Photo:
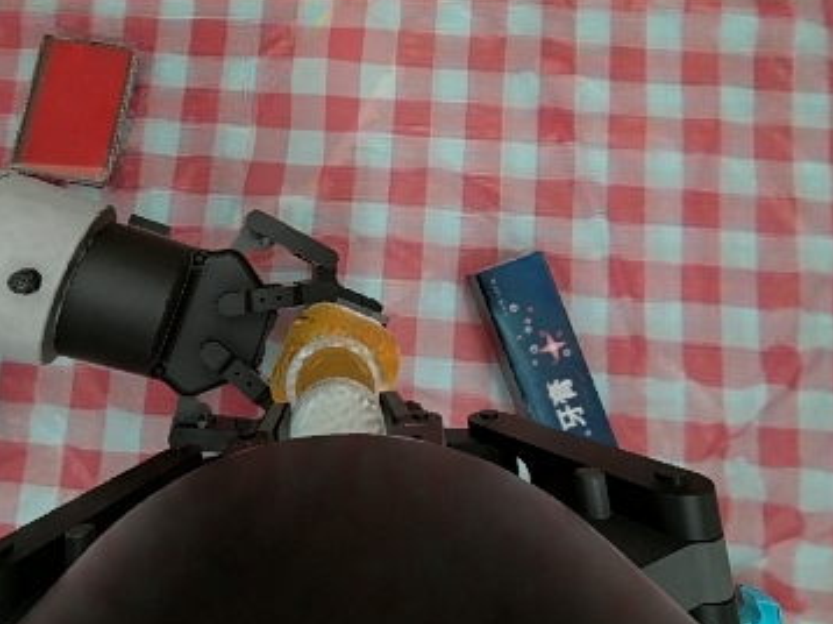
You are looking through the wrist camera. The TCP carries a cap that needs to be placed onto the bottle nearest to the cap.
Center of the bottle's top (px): (334, 392)
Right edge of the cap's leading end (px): (383, 422)

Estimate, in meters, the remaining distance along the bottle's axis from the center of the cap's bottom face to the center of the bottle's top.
Unclear from nearly end-on: probably 0.0000 to 0.0130 m. A side view would help.

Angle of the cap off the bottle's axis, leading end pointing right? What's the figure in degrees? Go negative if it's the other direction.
-1
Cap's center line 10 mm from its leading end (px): (337, 432)
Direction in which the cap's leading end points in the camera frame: [0.00, 0.04, 1.00]
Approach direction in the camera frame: [0.02, 0.12, 0.99]

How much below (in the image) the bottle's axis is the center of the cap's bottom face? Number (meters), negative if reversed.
0.0111

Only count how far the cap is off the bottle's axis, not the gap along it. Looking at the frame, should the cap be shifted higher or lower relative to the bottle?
Higher
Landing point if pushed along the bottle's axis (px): (337, 421)
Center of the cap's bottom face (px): (337, 422)

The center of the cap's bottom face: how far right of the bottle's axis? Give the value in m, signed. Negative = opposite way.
0.0009

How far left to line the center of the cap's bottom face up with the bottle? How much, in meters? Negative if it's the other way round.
0.0009
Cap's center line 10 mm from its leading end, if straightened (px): (337, 430)
